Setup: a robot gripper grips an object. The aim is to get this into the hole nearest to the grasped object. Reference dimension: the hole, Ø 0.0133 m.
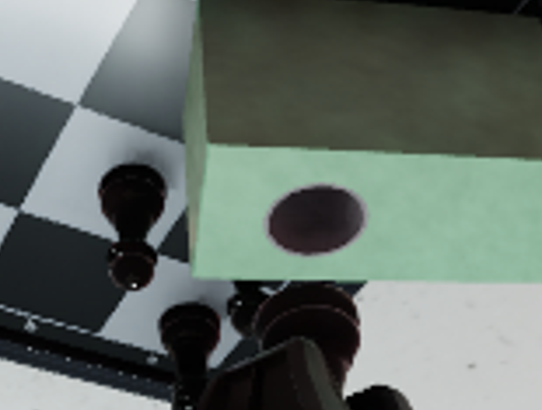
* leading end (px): (305, 316)
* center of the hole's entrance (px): (316, 221)
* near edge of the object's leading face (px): (299, 281)
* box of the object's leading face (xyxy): [253, 280, 357, 350]
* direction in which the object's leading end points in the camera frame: [-0.19, -0.69, 0.70]
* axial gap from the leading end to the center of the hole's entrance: 24 mm
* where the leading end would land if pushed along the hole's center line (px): (284, 175)
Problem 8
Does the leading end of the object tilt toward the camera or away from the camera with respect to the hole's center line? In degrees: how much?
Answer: 1.4 degrees away
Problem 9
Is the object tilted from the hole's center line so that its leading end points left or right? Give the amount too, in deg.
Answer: 1.4 degrees left
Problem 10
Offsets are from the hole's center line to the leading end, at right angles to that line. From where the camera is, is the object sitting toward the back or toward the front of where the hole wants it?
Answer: front
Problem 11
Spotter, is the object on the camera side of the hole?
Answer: Yes
